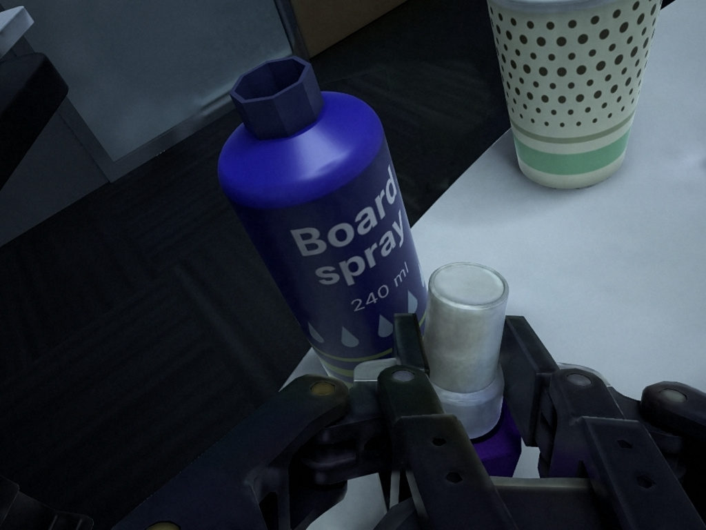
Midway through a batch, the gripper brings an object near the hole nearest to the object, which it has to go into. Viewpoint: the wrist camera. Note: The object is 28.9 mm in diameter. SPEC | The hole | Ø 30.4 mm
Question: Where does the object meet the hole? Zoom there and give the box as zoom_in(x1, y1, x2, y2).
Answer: zoom_in(300, 200, 590, 490)
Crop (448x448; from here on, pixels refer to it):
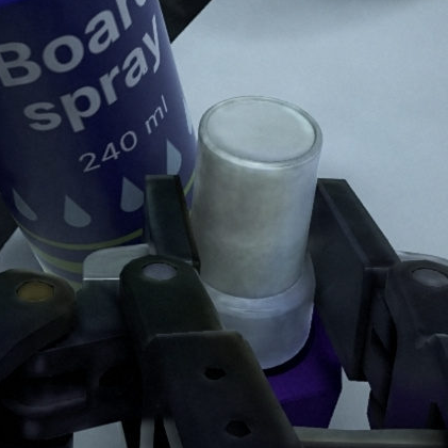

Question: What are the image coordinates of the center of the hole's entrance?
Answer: (240, 316)

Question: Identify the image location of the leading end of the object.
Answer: (237, 314)

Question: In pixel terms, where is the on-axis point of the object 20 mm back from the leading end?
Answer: (246, 242)

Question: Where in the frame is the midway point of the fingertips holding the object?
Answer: (239, 219)

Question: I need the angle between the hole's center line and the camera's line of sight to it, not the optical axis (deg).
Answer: 42 degrees

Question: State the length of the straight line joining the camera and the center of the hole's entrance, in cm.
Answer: 18.5 cm

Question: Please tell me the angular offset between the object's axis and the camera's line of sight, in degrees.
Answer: 43 degrees

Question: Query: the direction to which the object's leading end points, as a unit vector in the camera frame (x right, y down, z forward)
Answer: [0.01, 0.83, 0.56]

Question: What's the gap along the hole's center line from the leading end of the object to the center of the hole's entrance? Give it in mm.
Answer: 2.1 mm

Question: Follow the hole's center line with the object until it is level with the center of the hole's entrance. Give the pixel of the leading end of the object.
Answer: (235, 321)

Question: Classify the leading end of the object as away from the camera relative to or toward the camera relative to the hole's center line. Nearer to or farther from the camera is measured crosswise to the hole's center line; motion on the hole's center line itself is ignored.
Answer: Toward

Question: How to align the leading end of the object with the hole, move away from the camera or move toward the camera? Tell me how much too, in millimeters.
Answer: Away, 1.6 mm

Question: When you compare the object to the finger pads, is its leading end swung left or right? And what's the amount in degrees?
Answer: Right, 1 degree

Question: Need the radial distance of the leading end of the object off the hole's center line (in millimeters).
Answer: 1.7 mm
